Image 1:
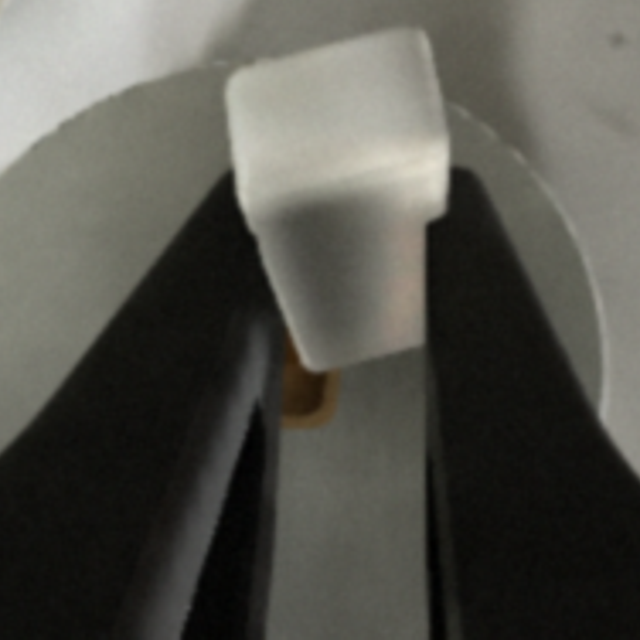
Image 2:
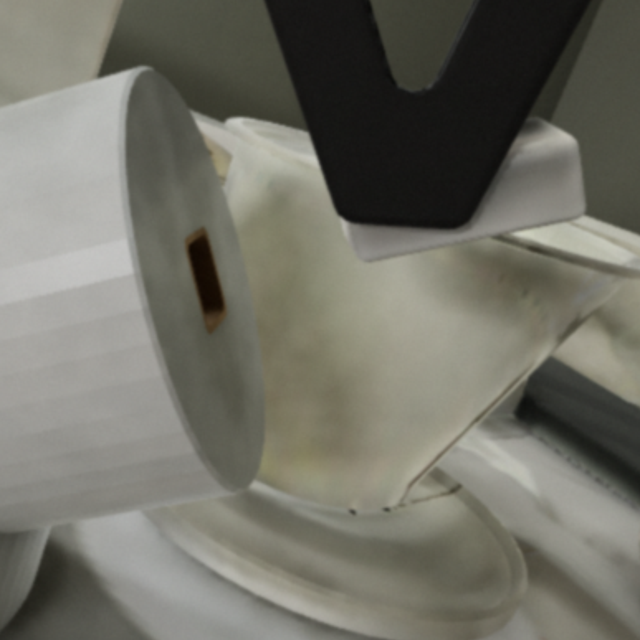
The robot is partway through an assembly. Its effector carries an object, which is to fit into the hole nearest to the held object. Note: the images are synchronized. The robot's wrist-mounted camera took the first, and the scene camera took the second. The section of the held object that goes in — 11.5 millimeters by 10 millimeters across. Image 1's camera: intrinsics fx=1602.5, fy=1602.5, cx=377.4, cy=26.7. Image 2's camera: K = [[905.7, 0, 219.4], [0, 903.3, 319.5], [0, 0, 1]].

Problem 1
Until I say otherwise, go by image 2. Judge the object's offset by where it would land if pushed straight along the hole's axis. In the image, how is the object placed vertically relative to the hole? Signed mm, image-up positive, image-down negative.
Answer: +4 mm

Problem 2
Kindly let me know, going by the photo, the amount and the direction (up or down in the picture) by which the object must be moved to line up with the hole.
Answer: Down, 4 mm

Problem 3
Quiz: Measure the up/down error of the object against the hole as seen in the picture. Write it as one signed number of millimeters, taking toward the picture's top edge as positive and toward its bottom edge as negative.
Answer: +4 mm

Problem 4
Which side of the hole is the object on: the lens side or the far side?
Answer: the lens side
